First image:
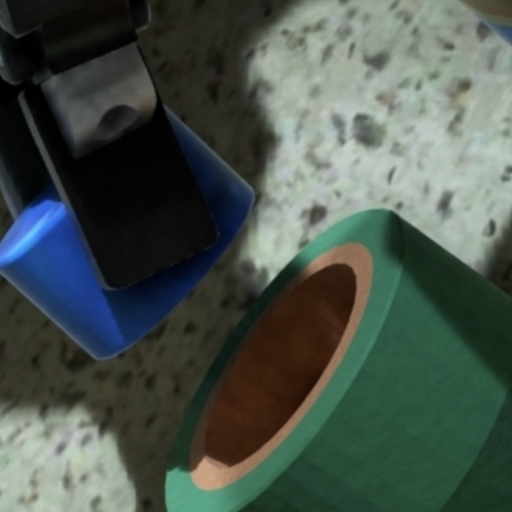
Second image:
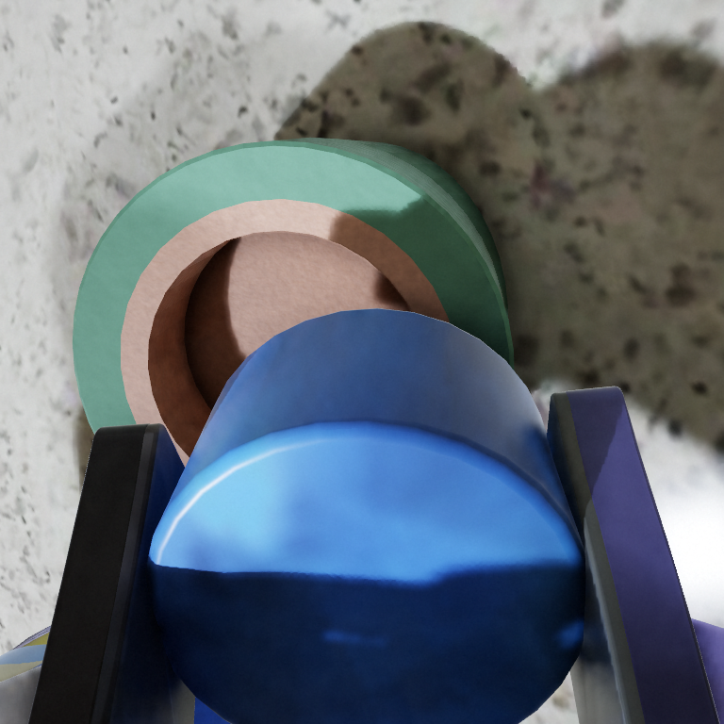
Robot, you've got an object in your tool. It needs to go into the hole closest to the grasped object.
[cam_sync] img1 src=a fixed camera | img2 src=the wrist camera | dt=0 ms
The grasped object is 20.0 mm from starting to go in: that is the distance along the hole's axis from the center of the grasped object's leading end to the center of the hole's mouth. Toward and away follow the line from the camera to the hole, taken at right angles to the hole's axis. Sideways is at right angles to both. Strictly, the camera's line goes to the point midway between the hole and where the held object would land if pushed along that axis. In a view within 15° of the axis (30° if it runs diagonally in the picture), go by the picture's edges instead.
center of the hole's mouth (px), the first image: (278, 365)
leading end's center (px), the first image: (177, 276)
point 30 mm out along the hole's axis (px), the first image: (144, 272)
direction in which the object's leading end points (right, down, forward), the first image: [0.72, 0.66, 0.23]
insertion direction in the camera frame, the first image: [0.79, 0.53, 0.31]
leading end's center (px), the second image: (375, 461)
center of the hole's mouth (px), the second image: (285, 375)
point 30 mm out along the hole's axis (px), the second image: (227, 460)
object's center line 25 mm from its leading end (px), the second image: (367, 608)
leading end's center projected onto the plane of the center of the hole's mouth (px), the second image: (389, 404)
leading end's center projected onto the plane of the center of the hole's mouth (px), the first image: (263, 336)
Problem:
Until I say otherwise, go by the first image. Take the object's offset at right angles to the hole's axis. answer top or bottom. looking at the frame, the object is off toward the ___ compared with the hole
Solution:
top
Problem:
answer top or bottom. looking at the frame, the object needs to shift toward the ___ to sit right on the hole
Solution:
bottom
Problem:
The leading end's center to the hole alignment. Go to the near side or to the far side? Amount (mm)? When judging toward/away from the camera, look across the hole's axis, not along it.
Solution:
near side, 16.0 mm
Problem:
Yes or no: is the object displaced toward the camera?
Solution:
No
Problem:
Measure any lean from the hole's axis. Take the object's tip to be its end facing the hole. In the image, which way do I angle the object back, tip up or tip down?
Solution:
Tip up
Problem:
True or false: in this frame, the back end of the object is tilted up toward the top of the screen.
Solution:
True
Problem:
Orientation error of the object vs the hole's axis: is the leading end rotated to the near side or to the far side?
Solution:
near side
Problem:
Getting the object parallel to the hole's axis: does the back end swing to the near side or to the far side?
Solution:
near side
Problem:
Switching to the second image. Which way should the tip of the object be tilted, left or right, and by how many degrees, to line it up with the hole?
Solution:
Right, 7 degrees
